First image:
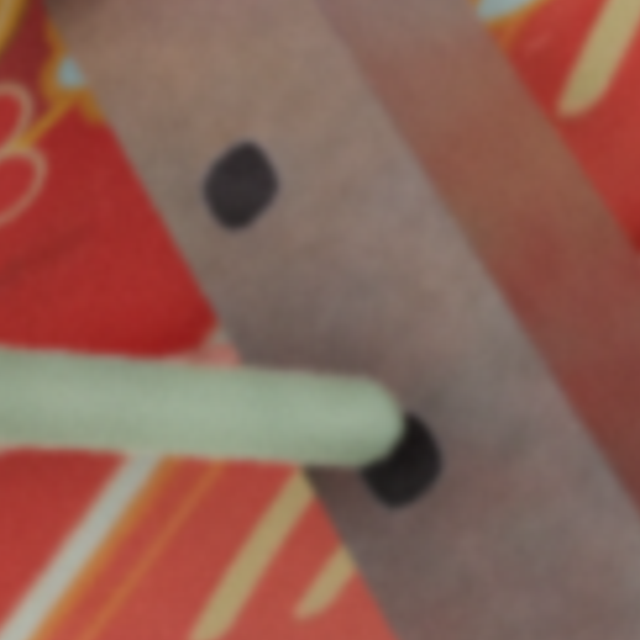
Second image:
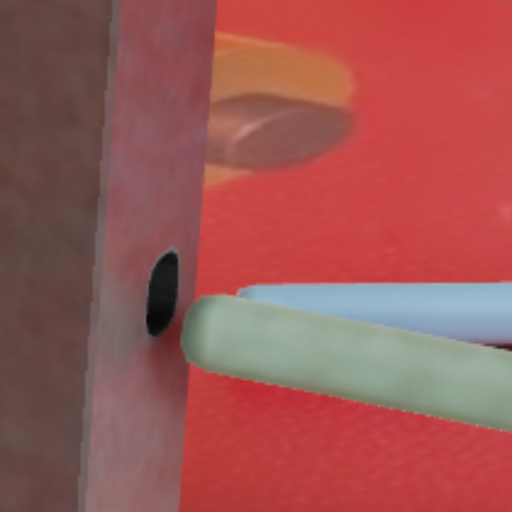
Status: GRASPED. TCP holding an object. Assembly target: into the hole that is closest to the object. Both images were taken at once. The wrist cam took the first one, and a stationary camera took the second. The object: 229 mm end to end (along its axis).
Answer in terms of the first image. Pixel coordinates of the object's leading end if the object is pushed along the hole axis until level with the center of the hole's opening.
(402, 428)
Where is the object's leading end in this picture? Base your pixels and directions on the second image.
(184, 326)
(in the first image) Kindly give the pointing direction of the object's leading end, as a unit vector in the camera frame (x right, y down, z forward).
[0.86, 0.07, 0.50]
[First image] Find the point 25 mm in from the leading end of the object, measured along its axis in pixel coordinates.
(132, 405)
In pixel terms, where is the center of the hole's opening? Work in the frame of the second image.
(162, 293)
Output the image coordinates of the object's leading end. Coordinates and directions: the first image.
(384, 424)
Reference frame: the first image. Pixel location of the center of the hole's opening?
(399, 460)
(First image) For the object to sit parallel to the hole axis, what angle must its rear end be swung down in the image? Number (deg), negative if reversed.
-6
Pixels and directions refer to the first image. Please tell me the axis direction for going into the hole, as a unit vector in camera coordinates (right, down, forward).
[0.71, 0.14, 0.69]
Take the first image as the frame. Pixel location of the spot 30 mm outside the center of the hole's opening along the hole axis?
(175, 411)
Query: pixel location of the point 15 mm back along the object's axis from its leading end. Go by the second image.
(368, 363)
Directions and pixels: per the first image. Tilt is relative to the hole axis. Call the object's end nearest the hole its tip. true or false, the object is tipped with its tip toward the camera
true
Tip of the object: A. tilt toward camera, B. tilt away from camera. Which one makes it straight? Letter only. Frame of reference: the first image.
B
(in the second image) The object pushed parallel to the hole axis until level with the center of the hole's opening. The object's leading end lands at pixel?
(153, 321)
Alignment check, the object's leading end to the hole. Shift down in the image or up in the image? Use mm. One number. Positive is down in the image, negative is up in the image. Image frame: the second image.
-2
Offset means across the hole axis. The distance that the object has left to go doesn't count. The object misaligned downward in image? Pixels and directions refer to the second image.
Yes
